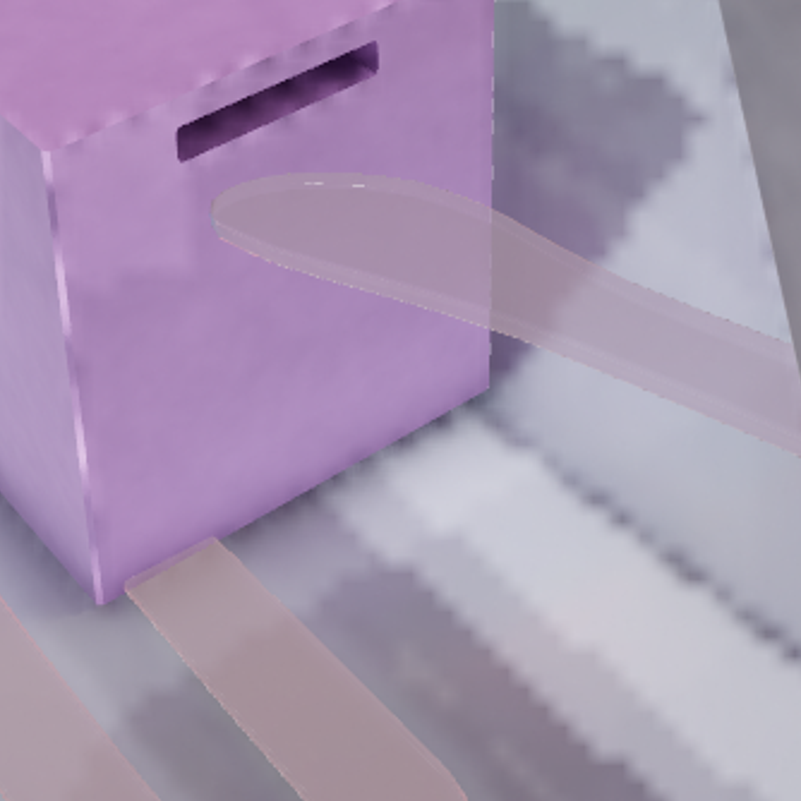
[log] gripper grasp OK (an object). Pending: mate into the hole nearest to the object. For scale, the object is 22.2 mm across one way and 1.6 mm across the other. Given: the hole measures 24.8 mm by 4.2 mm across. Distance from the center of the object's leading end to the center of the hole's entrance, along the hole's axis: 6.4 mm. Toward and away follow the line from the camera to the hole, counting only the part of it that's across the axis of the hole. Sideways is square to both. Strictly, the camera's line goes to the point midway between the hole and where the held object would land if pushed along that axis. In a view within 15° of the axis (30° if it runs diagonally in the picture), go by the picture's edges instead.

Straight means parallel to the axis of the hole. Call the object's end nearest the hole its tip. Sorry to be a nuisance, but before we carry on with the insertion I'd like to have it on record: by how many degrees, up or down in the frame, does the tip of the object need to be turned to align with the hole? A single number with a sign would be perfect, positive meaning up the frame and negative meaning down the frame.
+9°
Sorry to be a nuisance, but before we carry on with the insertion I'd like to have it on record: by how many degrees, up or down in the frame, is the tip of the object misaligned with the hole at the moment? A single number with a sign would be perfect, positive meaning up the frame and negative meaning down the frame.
-9°
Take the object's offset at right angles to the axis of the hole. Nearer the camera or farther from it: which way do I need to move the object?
Farther from it.
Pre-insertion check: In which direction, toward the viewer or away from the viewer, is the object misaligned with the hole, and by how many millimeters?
Toward the viewer, 2.0 mm
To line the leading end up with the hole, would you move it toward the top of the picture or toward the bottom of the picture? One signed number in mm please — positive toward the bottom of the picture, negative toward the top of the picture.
-7.7
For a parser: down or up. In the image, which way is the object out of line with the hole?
down
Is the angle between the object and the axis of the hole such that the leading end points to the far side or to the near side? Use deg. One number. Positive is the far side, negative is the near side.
16
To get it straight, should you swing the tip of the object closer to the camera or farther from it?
closer
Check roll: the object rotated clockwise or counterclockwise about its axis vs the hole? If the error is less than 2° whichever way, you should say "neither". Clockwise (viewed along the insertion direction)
clockwise
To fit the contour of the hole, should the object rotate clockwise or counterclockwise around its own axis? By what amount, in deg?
counterclockwise, 12°
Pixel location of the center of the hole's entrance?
[280, 100]
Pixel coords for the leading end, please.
[260, 184]
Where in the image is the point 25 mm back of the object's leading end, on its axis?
[410, 244]
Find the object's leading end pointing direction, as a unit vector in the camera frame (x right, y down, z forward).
[-0.48, -0.10, 0.87]
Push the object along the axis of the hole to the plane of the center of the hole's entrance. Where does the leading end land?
[222, 154]
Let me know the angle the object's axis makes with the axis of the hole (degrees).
19°
